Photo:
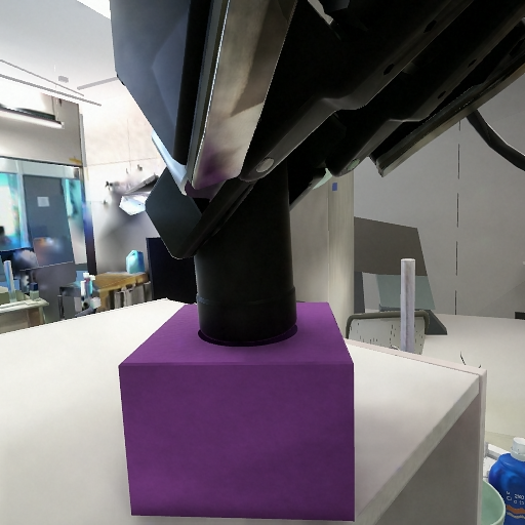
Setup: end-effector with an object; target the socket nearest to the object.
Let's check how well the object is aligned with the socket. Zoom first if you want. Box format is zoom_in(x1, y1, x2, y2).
zoom_in(140, 170, 360, 390)
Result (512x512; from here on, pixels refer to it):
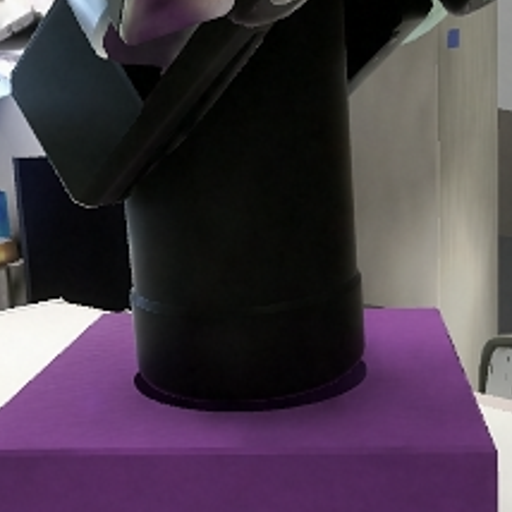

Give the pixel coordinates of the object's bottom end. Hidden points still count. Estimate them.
(252, 364)

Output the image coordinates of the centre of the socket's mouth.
(251, 371)

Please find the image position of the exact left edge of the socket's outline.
(133, 377)

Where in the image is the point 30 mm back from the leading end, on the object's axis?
(236, 152)

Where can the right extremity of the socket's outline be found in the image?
(367, 365)

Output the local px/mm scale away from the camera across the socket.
2.2

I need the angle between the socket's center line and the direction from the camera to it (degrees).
73°

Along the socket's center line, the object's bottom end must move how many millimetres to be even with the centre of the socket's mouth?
1.0 mm

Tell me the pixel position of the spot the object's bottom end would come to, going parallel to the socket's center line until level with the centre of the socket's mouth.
(253, 371)

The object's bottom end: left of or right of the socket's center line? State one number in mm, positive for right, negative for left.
0.2

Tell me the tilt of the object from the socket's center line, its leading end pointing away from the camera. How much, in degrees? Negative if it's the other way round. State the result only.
3

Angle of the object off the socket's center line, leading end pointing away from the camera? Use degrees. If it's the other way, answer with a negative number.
3

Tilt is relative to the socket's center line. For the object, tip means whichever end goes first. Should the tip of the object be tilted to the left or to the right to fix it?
The tip should be tilted to the left.

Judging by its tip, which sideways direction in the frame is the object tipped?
Right

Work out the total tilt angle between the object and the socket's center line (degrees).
3°
